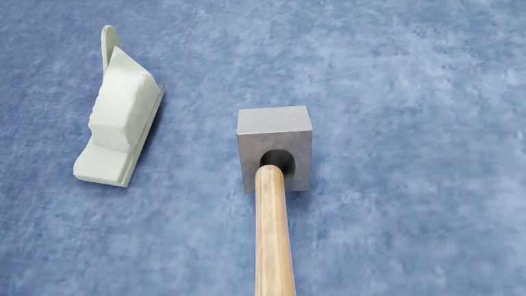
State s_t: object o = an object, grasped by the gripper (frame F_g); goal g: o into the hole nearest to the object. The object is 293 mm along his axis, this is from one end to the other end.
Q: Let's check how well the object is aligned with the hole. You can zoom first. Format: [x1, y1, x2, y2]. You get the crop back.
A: [160, 90, 350, 280]
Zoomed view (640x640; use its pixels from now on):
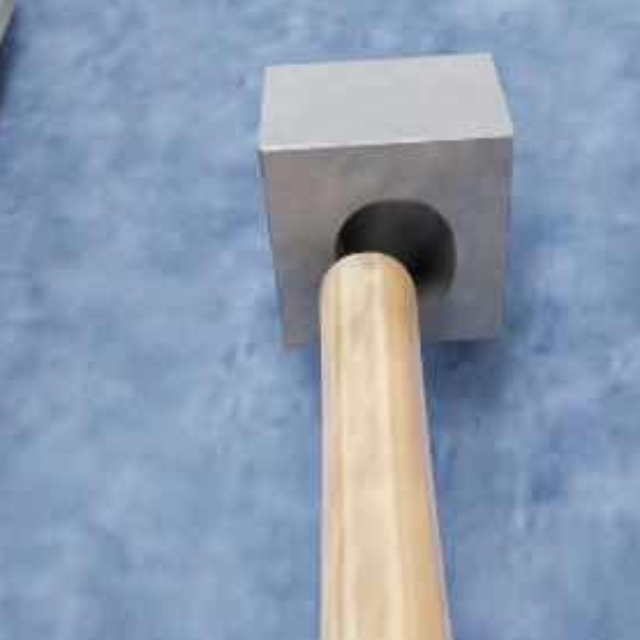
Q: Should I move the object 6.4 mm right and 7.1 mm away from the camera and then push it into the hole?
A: Not yet. That move goes the wrong way. Move the object 6.4 mm right and 7.1 mm toward the camera. Then slide it straight in.
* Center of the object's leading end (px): [368, 297]
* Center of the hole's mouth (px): [395, 260]
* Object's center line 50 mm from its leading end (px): [378, 488]
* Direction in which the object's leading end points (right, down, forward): [-0.02, -0.57, 0.82]
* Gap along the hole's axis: 2.9 mm
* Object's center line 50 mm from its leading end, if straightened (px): [379, 490]
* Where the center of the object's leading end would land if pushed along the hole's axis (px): [367, 288]
